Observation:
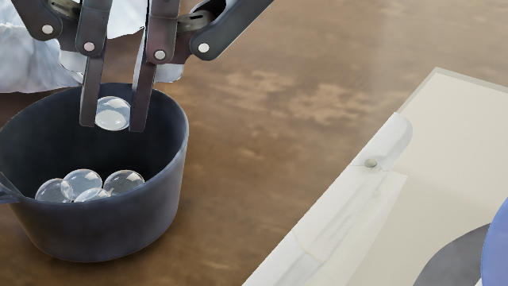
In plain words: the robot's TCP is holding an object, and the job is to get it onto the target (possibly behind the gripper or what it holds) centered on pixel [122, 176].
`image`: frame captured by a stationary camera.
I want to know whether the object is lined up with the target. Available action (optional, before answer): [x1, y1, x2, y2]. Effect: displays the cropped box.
[70, 60, 220, 210]
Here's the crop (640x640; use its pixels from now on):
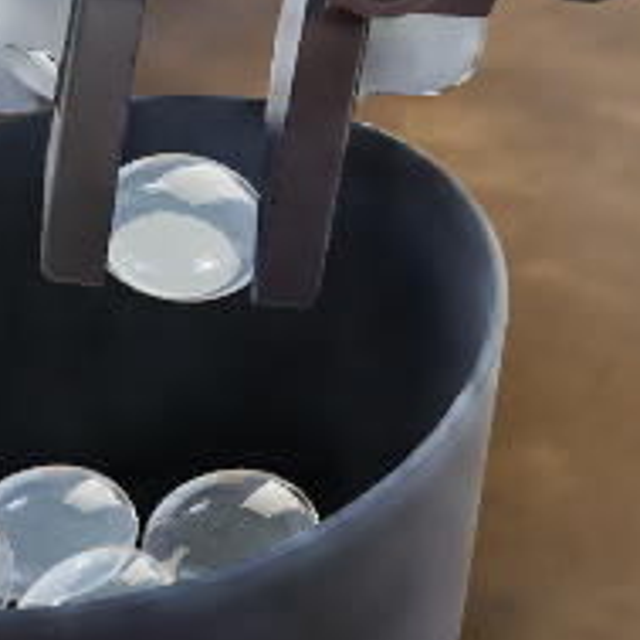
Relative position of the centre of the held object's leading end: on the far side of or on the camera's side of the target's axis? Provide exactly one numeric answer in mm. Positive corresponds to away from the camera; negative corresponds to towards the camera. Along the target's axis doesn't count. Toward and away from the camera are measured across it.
0
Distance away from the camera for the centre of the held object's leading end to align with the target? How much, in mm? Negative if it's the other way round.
0
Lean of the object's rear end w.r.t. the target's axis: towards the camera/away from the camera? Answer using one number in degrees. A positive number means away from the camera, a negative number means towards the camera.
-8
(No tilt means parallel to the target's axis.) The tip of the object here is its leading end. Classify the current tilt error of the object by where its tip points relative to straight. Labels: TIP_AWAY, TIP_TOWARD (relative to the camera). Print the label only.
TIP_AWAY
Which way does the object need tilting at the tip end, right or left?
Right
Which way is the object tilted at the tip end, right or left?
Left
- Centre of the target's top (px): (223, 497)
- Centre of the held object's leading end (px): (176, 252)
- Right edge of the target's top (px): (275, 487)
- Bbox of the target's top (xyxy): [170, 464, 275, 530]
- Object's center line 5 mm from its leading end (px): (182, 216)
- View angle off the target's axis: 53°
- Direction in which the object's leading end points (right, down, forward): [-0.18, 0.73, 0.66]
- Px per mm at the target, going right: 9.4
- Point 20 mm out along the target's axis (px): (193, 348)
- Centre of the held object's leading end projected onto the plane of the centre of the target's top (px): (224, 498)
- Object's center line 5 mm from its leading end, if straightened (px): (168, 213)
